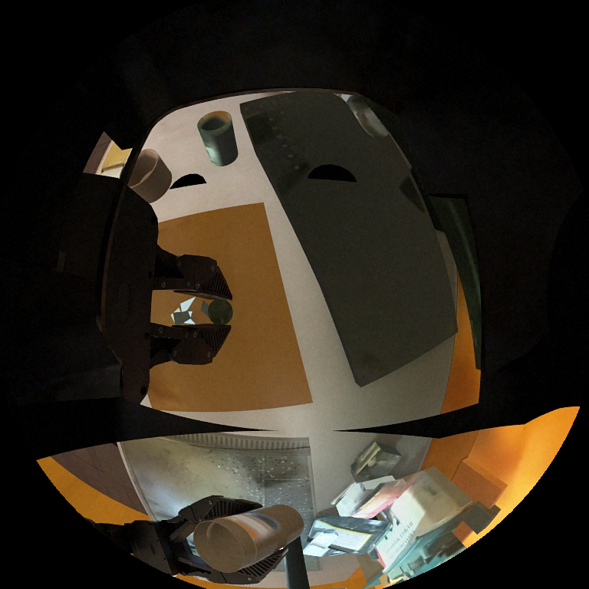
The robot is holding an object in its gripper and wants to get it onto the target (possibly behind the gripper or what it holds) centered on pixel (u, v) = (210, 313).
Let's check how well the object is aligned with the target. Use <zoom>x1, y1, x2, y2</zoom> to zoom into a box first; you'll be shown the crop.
<zoom>160, 280, 260, 380</zoom>
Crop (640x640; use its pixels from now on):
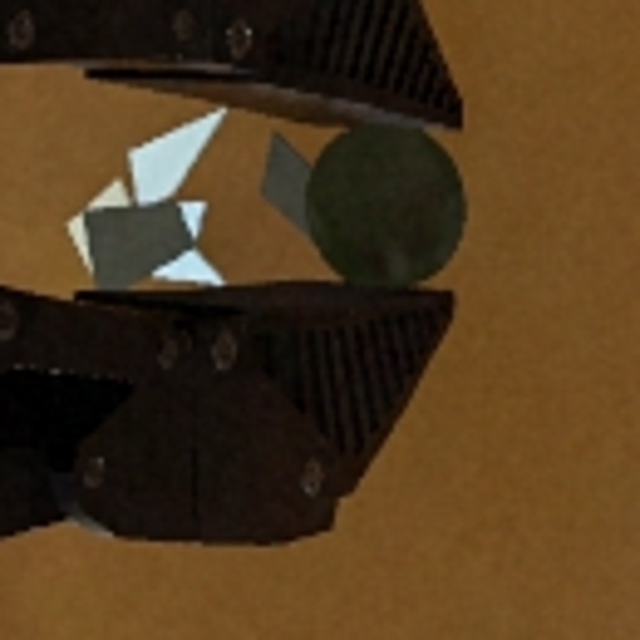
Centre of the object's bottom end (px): x=394, y=204
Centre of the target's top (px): x=322, y=217
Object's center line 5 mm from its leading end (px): x=379, y=207
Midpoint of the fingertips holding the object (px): x=378, y=206
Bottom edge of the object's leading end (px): x=407, y=286
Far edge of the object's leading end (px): x=326, y=213
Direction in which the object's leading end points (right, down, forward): [0.16, -0.01, 0.99]
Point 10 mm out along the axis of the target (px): x=304, y=220
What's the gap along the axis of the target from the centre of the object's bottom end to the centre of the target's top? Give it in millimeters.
Can't tell exactly at this size: about 3 to 27 mm. A closer look would settle it.
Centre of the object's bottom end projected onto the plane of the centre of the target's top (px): x=405, y=203
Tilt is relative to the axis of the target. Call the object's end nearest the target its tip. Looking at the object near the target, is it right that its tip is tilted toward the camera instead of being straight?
Yes
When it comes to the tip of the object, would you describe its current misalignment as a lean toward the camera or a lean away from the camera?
Toward
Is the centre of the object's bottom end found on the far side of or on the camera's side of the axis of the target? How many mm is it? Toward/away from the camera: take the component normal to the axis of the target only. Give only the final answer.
Camera's side, 14.6 mm
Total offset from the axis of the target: 14.6 mm
